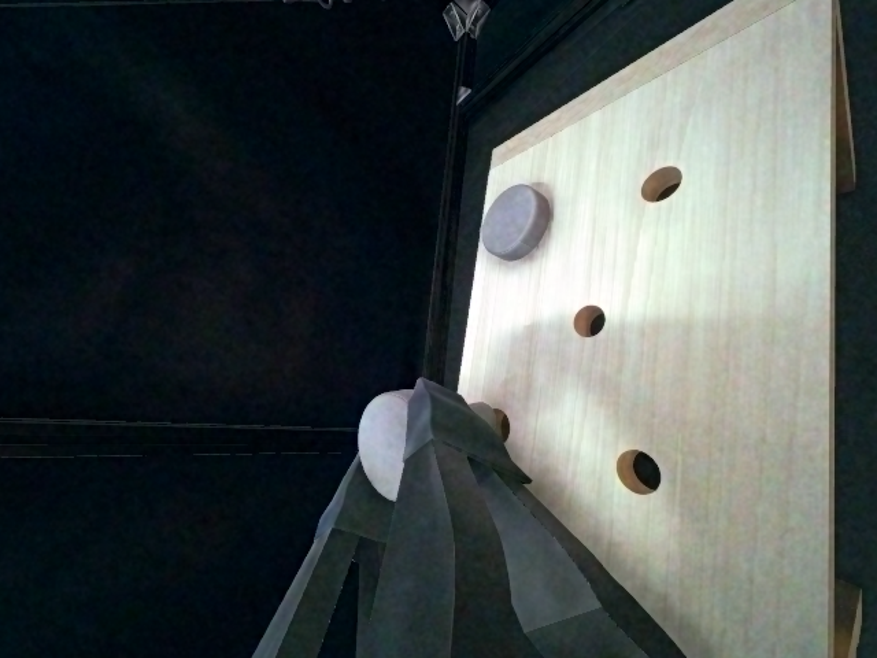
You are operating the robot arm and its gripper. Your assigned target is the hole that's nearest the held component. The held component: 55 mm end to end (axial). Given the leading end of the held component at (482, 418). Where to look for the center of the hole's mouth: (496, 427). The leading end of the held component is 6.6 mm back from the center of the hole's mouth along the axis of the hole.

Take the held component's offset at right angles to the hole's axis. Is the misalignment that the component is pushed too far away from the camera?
Yes
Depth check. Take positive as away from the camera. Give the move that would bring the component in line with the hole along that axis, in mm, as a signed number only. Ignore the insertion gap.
-2
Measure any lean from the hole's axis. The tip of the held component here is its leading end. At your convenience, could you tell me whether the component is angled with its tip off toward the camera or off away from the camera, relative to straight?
Away
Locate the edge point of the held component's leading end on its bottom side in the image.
(484, 435)
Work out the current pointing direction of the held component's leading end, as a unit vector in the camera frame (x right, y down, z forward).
[0.64, 0.05, 0.77]
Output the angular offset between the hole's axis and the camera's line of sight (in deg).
43°
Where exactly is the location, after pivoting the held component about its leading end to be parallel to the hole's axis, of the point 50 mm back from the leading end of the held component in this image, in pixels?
(381, 412)
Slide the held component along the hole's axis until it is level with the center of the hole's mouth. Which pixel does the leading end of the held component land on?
(492, 418)
